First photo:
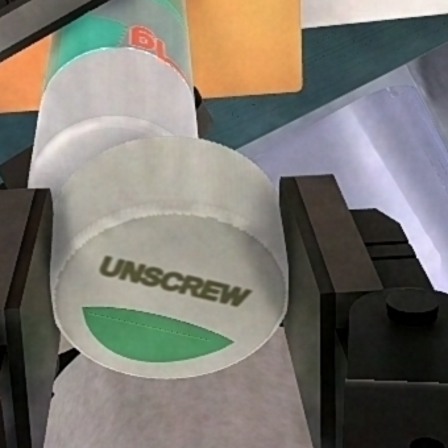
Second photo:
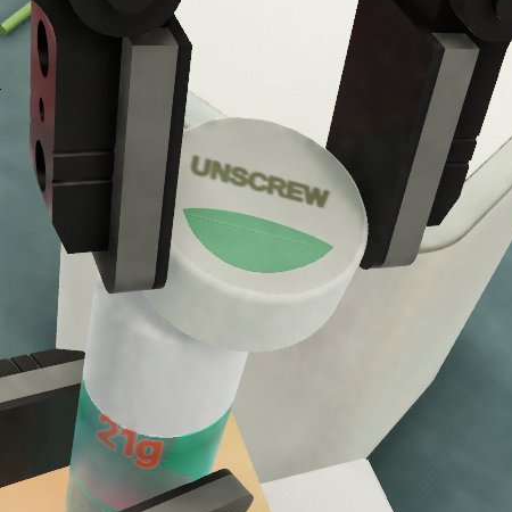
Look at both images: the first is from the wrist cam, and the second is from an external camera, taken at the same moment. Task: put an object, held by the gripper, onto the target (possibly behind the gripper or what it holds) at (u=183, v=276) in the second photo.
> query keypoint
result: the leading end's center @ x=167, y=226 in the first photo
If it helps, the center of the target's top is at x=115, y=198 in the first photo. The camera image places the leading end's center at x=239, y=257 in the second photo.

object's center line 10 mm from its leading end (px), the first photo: x=169, y=278
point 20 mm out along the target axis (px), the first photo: x=111, y=280
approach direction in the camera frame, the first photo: [-0.03, -0.45, 0.89]
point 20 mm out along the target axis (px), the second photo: x=204, y=176
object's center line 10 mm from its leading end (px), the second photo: x=255, y=218
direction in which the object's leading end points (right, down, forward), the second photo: [-0.37, 0.50, 0.78]
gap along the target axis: 5.0 mm
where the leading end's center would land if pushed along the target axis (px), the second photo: x=233, y=280
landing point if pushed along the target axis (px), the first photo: x=166, y=207

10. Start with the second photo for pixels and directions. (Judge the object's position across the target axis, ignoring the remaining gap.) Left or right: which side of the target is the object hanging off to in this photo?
right

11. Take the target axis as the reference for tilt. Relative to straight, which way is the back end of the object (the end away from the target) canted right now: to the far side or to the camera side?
Camera side

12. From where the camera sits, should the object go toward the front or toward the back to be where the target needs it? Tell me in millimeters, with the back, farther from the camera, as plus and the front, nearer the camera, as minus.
-1.3 mm

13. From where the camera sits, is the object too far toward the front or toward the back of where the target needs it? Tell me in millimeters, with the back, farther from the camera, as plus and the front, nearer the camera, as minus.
+1.3 mm
